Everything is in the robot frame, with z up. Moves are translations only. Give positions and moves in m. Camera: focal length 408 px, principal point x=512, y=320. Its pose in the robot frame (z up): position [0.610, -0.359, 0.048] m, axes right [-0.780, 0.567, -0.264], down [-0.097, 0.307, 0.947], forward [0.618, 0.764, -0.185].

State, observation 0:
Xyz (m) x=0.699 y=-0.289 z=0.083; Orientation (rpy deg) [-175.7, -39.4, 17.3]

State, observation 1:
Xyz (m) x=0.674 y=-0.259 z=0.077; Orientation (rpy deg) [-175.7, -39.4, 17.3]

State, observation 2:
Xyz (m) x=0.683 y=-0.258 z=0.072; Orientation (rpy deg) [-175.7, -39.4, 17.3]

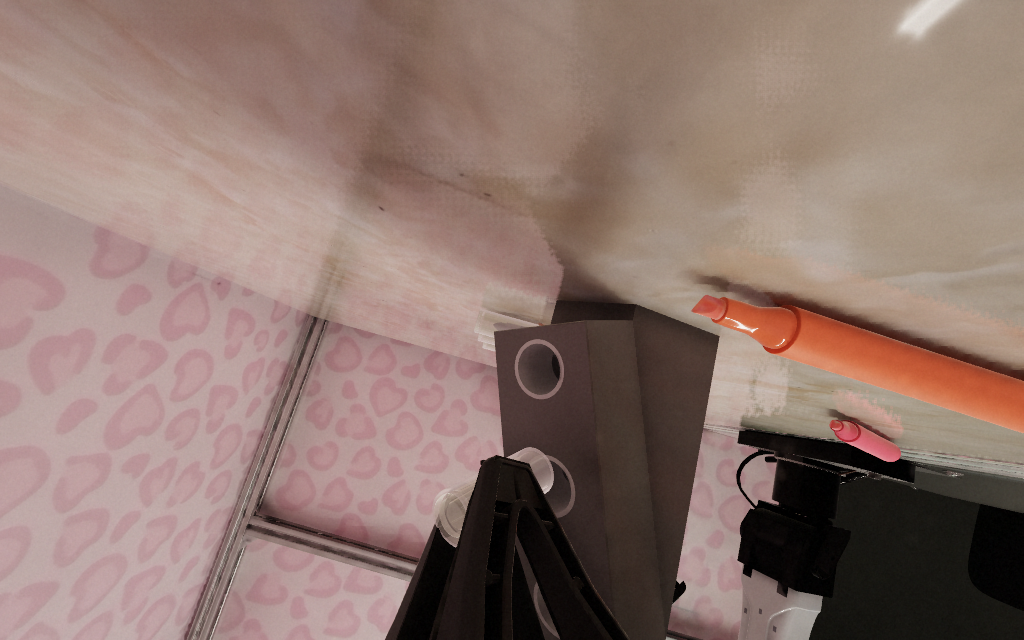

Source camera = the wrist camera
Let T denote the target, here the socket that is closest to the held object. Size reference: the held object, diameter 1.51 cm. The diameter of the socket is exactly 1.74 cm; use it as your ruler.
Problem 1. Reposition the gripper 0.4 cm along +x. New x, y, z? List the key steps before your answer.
Now at x=0.683 y=-0.258 z=0.072
Move by x=0.004 y=0.000 z=0.000
x: 0.683 + 0.004 = 0.687
y: -0.258 + 0.000 = -0.258
z: 0.072 + 0.000 = 0.072
So: x=0.687 y=-0.258 z=0.072

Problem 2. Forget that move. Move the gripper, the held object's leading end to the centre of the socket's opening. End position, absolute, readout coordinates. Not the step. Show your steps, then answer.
Now at x=0.683 y=-0.258 z=0.072
Move by x=-0.002 y=0.008 z=0.004
x: 0.683 - 0.002 = 0.681
y: -0.258 + 0.008 = -0.250
z: 0.072 + 0.004 = 0.076
So: x=0.681 y=-0.250 z=0.076

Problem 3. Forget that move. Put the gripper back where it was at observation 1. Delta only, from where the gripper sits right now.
x=-0.009 y=-0.001 z=0.005
